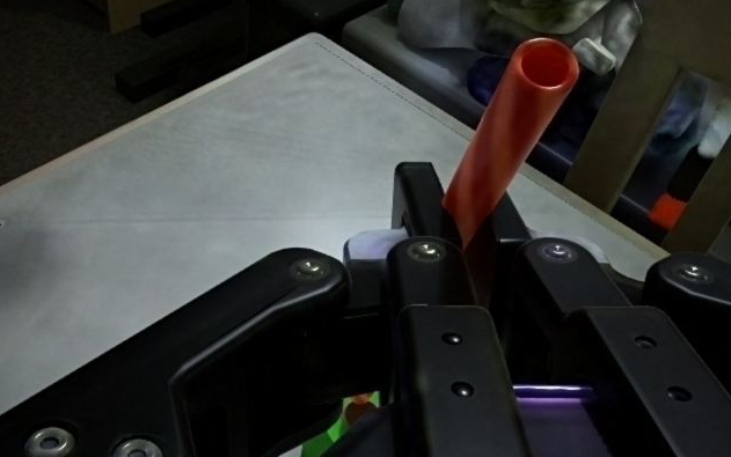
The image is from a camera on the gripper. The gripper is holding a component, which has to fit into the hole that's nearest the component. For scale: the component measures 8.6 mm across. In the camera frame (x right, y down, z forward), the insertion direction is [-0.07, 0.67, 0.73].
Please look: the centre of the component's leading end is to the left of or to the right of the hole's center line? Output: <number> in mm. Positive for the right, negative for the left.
-3.0

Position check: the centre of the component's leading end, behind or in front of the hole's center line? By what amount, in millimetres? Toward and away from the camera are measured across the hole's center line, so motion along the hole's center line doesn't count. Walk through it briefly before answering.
Lower end at (359, 393), hole at (362, 414)
Gap along the axis ≈ 6.2 mm
Pushed straight in, it lands at (357, 401)
Its miss has a component of 11.3 px away from the viewer
Scale that way ≈ 2.21 px/mm
Offset = 11.3 / 2.21 = 5.1 mm
Answer: behind, 5.1 mm

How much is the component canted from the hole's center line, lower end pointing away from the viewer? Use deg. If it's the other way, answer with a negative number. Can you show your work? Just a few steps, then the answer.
If it were straight, the component would be seen about 33° from end-on
It's seen about 12° from end-on
Its top leans 33 - 12 = 21° toward the viewer, so its lower end points away from the viewer
Answer: +21
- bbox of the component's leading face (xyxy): [348, 382, 371, 404]
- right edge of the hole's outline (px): (380, 419)
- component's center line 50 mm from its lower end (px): (375, 365)
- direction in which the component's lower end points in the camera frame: [-0.03, 0.35, 0.94]
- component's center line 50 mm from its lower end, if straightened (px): (379, 313)
